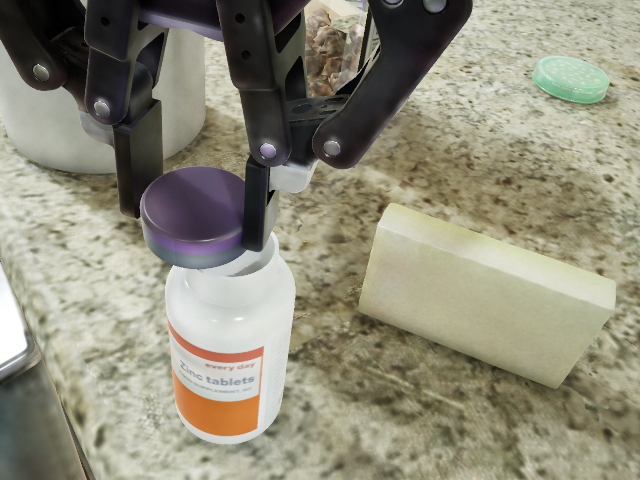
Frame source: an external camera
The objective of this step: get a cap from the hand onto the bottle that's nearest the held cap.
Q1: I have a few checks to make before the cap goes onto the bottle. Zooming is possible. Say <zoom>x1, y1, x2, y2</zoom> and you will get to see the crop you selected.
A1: <zoom>80, 140, 350, 410</zoom>
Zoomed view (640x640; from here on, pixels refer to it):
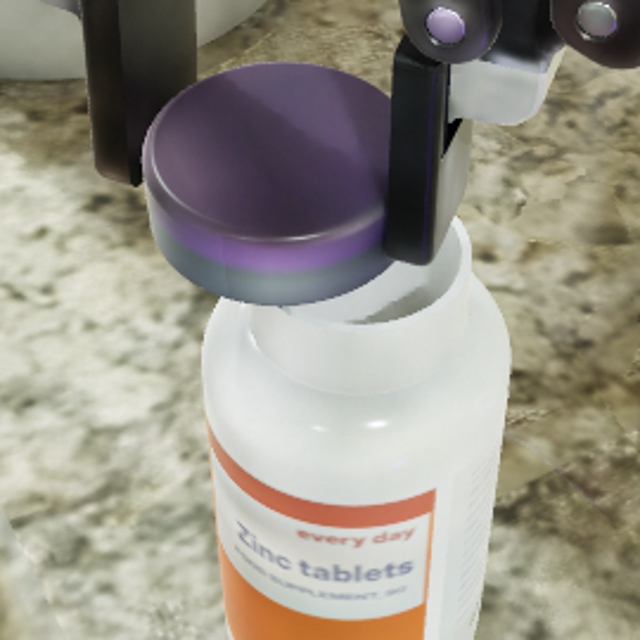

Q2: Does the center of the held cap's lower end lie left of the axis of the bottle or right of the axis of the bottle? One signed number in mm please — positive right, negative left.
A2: -11.1

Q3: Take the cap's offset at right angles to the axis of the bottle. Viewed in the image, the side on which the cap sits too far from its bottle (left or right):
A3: Left

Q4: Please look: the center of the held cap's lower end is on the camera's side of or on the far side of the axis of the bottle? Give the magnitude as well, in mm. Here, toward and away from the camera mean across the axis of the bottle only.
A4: Far side, 4.0 mm

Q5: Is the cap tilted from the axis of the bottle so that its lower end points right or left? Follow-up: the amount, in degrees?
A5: Right, 1 degree

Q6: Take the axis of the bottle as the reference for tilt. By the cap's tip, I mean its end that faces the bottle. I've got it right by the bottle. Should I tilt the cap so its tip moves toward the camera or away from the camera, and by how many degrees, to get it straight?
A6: Tip toward the camera, 2°

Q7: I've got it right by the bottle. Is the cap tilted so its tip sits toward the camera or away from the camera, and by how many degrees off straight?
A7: Tip away from the camera, 2°
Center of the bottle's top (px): (360, 250)
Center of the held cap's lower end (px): (286, 210)
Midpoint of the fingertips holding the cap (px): (288, 191)
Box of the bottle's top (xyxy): [246, 177, 471, 332]
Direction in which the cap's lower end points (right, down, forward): [-0.10, 0.69, 0.71]
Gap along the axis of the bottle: 4.7 mm
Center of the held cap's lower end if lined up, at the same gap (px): (361, 227)
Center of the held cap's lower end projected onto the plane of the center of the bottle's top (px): (286, 232)
